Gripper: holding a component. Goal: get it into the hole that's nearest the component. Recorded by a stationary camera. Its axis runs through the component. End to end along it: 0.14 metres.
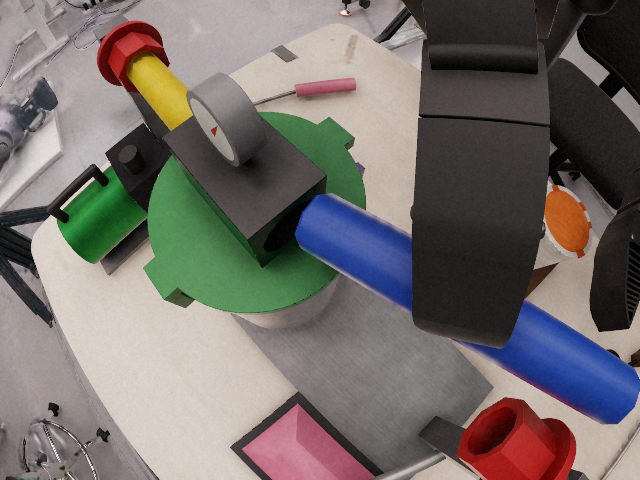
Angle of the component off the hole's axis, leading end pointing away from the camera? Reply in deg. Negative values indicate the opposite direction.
8
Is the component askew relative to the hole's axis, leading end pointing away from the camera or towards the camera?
away
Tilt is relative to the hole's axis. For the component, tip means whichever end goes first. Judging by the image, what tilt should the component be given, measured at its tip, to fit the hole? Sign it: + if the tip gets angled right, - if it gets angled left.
14°
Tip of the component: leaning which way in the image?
Left
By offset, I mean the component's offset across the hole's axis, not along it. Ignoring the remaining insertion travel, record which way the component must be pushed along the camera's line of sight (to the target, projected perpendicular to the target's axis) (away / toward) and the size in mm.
Away, 8.9 mm
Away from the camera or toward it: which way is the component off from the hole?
toward
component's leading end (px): (312, 218)
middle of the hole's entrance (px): (291, 226)
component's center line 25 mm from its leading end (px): (370, 250)
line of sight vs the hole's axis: 71°
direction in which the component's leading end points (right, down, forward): [-0.81, -0.47, 0.36]
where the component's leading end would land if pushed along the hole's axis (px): (300, 206)
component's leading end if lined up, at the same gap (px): (302, 238)
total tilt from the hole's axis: 16°
